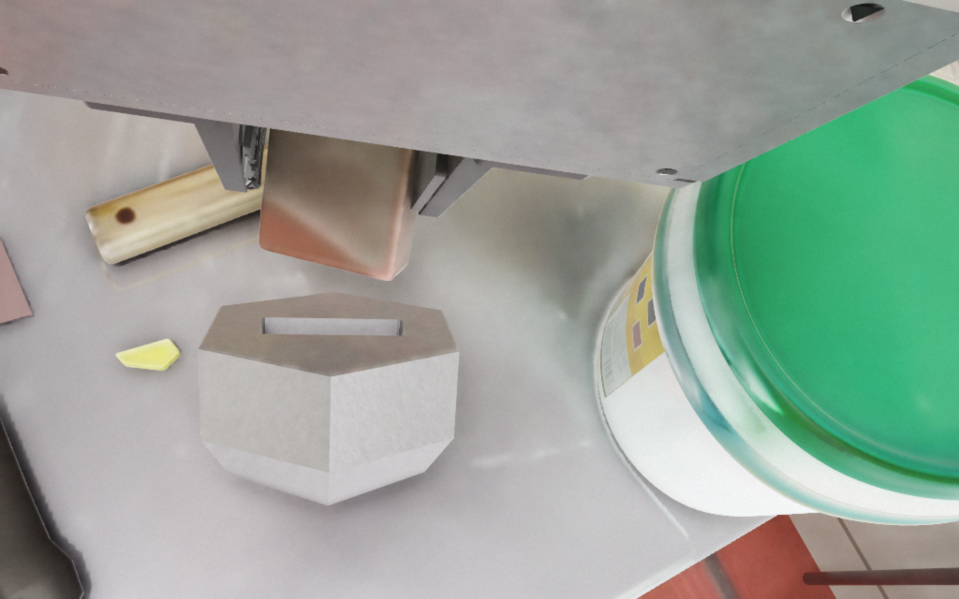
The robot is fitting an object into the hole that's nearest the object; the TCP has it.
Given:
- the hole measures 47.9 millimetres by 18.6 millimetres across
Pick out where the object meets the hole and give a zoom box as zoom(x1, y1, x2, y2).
zoom(110, 20, 450, 360)
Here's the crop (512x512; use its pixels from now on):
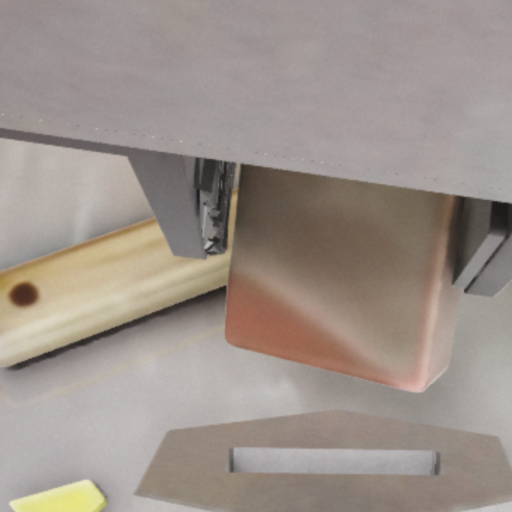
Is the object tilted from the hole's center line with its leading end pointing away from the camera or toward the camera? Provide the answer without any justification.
Away
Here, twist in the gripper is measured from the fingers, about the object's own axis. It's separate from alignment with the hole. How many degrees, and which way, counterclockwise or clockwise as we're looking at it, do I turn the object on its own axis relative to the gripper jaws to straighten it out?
23 degrees counterclockwise
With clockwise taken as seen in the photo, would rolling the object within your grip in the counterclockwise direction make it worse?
No
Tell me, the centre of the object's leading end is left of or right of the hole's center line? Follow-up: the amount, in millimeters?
Left, 0.5 mm
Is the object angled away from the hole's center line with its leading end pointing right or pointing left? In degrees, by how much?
Left, 5°
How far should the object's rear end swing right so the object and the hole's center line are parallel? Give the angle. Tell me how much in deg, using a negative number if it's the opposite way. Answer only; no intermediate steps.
-5
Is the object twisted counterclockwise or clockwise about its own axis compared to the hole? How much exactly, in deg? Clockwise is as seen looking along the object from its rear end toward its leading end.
Clockwise, 22°
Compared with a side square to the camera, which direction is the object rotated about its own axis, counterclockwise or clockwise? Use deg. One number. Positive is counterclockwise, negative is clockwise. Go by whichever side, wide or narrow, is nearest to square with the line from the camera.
-21
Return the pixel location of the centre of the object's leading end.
(335, 359)
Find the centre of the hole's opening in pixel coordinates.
(335, 461)
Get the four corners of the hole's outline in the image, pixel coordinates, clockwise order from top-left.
(230, 447), (439, 450), (445, 475), (221, 472)
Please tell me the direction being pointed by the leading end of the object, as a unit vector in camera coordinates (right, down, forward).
[-0.18, 0.91, 0.38]
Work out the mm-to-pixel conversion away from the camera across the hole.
1.3
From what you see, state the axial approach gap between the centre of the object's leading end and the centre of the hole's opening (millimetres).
23.3 mm
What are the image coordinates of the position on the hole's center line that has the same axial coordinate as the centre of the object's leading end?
(337, 359)
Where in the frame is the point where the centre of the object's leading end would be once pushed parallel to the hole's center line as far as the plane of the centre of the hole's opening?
(333, 461)
